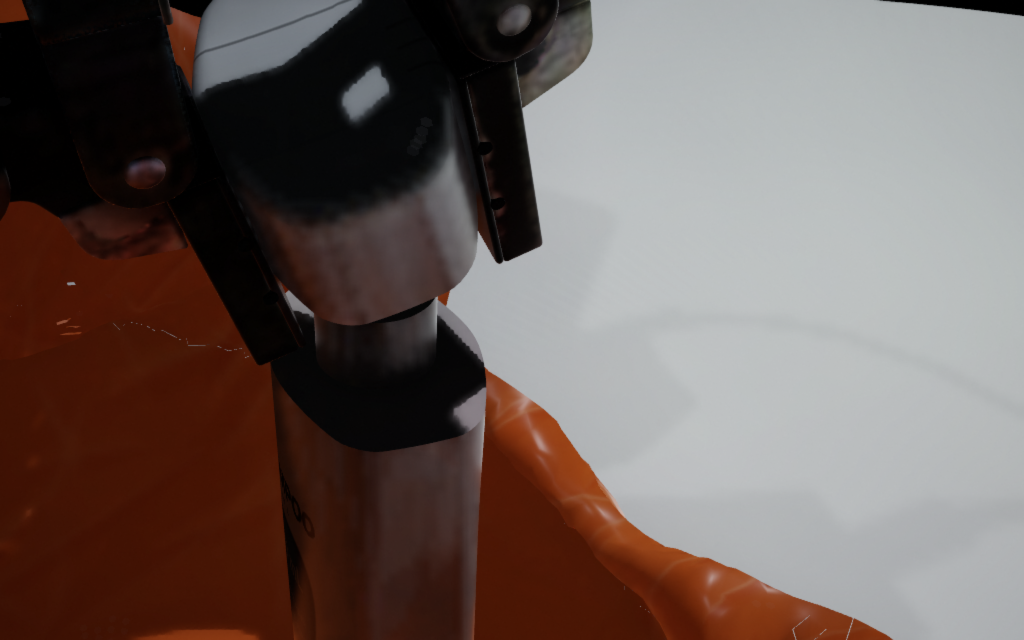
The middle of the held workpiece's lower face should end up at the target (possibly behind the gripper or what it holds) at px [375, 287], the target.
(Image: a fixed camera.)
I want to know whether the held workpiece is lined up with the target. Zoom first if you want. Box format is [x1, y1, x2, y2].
[110, 0, 610, 500]
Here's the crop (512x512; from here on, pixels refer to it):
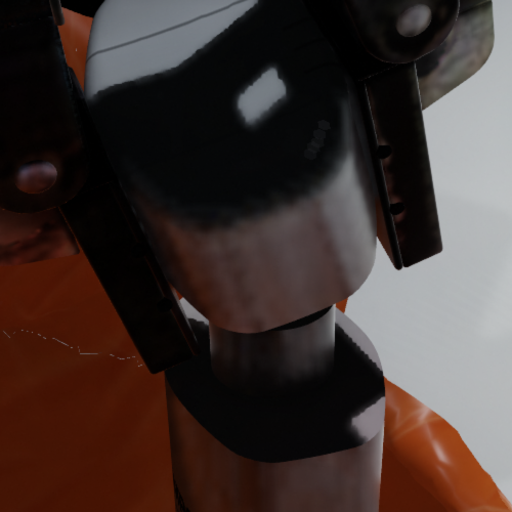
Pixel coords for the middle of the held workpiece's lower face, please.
(250, 190)
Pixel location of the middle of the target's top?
(271, 294)
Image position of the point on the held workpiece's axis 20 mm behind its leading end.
(211, 80)
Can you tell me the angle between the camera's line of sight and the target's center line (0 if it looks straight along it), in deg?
58°
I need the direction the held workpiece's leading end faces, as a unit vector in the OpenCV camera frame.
[0.12, 0.56, 0.82]
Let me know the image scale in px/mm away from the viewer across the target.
3.8
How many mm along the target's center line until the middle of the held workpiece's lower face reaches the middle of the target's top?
18.1 mm
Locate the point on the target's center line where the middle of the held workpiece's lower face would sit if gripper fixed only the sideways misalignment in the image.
(270, 179)
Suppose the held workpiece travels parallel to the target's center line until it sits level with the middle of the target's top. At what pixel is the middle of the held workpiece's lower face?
(253, 306)
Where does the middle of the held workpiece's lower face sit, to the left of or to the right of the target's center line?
left
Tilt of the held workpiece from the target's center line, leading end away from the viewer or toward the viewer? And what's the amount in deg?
away, 21°
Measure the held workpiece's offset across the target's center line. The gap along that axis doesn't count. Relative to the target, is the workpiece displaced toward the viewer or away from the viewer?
Toward the viewer
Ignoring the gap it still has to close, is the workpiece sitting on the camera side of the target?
Yes
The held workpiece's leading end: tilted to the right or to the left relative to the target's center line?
right
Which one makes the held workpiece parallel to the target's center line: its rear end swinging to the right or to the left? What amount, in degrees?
right, 12°
